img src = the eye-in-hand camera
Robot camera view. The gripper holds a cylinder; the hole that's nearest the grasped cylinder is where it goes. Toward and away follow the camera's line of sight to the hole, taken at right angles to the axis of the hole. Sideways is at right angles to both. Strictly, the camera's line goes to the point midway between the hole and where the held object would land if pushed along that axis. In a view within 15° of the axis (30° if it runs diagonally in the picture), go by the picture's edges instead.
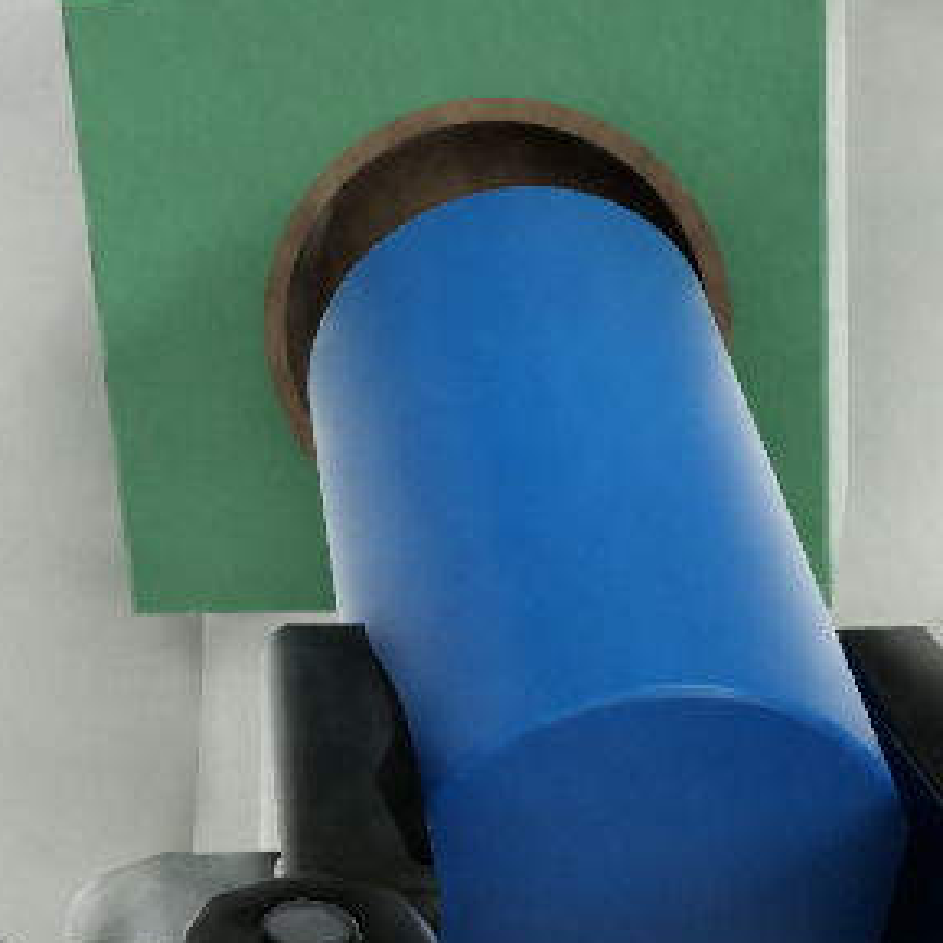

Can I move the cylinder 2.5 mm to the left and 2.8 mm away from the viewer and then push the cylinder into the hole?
No. Tilt the cylinder's tail end 21° to the left and 5° toward the viewer, pivoting on its leading end. Then make that move, and push it straight in.

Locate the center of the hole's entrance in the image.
(491, 331)

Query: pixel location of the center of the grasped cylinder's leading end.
(508, 367)

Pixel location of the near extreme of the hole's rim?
(596, 143)

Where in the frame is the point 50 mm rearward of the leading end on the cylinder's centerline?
(618, 783)

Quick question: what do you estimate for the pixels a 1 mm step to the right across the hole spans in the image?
12.6

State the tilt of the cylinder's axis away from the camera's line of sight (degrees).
31°

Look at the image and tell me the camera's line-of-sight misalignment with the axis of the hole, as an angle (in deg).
18°

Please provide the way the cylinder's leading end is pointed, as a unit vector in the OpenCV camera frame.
[0.02, -0.62, 0.79]

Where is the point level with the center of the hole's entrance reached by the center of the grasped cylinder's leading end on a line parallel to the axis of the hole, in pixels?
(535, 316)
